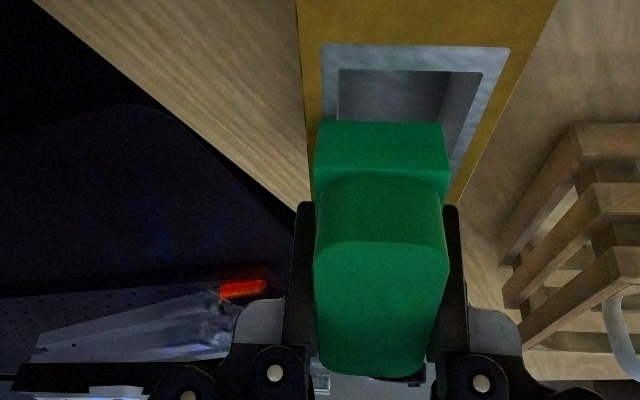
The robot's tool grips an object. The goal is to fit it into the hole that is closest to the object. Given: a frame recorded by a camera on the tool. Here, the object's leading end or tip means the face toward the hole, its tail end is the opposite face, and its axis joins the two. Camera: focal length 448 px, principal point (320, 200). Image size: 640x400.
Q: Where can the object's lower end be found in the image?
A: (373, 207)

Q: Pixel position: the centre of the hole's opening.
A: (393, 154)

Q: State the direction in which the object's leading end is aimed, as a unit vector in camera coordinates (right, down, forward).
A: [0.08, -0.71, 0.70]

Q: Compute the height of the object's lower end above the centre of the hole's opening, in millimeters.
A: 10.9 mm

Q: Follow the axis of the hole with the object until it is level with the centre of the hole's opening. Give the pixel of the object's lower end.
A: (373, 177)

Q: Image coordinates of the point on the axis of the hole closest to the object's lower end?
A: (394, 186)

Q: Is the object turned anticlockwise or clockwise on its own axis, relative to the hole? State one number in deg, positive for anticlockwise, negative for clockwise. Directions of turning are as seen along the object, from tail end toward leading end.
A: 1

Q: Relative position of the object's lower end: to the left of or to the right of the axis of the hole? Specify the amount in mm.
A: Left, 6.0 mm

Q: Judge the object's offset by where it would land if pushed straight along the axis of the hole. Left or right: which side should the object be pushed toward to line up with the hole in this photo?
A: right

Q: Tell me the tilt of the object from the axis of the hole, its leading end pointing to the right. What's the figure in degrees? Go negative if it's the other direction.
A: -1

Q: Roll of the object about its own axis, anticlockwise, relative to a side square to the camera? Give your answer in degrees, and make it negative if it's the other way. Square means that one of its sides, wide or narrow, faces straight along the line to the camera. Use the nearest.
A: -3

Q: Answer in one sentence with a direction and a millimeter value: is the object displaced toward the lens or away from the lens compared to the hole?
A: It is displaced 12.2 mm away from the lens.

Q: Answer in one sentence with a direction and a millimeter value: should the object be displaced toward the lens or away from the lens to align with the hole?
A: It should be displaced 12.2 mm toward the lens.

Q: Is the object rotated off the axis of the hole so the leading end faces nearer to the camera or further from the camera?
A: Further

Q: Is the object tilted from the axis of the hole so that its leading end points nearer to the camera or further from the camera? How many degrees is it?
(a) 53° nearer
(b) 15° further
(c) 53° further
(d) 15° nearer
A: b

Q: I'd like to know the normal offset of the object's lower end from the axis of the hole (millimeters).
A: 13.6 mm
